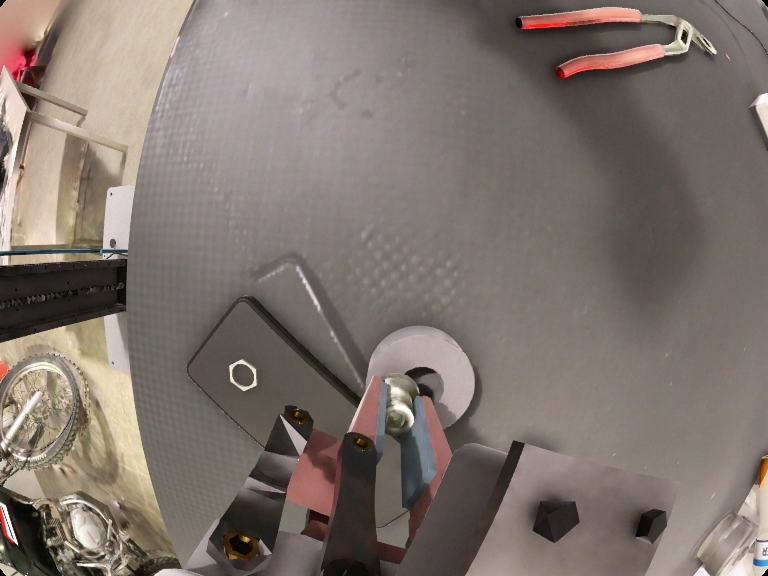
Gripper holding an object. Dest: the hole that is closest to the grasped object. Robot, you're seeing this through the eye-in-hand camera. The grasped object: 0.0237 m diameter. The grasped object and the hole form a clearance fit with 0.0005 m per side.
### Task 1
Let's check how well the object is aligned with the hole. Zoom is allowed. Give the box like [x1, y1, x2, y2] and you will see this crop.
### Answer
[290, 310, 450, 470]
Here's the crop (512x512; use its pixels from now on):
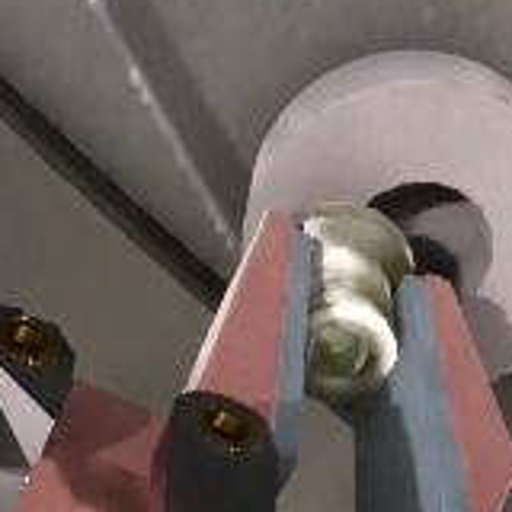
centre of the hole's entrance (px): (419, 251)
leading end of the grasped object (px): (337, 270)
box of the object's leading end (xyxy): [261, 200, 412, 335]
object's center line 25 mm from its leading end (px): (338, 345)
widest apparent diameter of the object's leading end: 153 px
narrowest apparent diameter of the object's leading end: 134 px
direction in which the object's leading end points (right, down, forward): [0.03, -0.10, 0.99]
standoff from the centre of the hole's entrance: 8.9 mm
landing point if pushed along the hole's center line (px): (336, 248)
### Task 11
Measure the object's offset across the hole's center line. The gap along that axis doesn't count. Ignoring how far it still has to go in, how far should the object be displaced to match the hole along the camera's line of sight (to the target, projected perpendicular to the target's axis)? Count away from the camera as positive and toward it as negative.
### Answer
+2.5 mm
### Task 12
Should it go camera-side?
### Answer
No.
